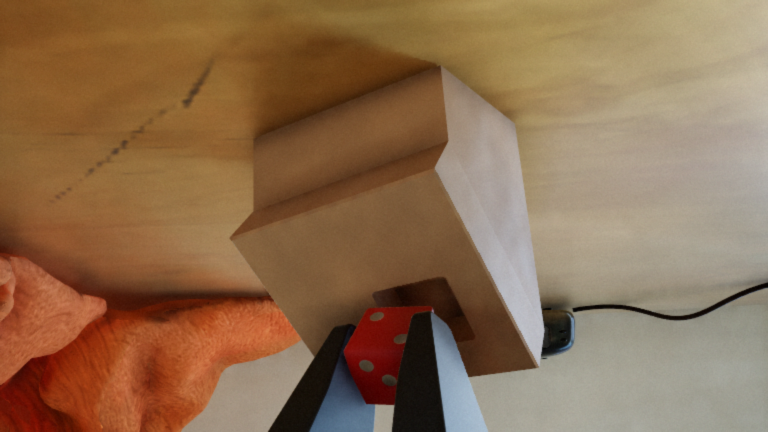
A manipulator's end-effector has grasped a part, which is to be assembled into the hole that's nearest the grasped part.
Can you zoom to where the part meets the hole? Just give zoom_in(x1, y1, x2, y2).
zoom_in(300, 232, 500, 432)
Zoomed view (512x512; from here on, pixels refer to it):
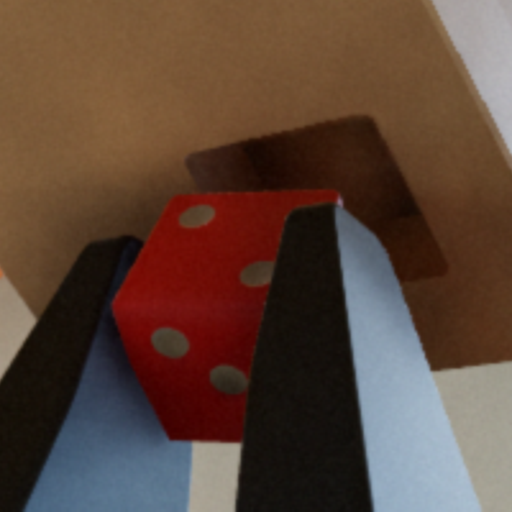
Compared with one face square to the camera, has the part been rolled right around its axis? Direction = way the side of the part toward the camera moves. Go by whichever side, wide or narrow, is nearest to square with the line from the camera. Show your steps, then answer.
Across its leading end, its midline runs from [187, 259] to [359, 256]
Square to the camera, that would run from [187, 220] to [356, 295]
So it's rolled about 32° left
Answer: No
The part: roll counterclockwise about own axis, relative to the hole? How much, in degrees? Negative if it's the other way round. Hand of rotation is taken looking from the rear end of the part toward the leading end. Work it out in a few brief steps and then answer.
Across its leading end, its midline runs from [187, 259] to [359, 256]
Matched to the hole, that would run from [194, 274] to [352, 239]
So it's rolled about 13° clockwise
Answer: -13
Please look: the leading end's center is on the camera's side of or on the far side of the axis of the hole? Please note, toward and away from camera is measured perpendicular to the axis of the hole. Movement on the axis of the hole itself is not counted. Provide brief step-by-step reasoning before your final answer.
Leading end at [271, 257], hole at [315, 214]
Gap along the axis ≈ 2.4 mm
Pushed straight in, it lands at [279, 238]
Its miss has a component of 35.7 px away from the camera
Scale that way ≈ 8.19 px/mm
Offset = 35.7 / 8.19 = 4.4 mm
Answer: Far side
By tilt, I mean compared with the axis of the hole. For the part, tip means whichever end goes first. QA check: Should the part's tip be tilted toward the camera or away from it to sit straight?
The tip should be tilted 5° toward the camera.
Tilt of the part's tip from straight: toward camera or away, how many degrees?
Away, 5°
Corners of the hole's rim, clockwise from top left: [174, 157], [368, 111], [459, 273], [268, 305]
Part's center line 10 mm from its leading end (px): [238, 336]
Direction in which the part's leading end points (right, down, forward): [0.30, -0.47, 0.83]
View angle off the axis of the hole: 45°
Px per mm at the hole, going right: 11.9
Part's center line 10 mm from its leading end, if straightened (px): [236, 343]
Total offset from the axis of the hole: 4.8 mm
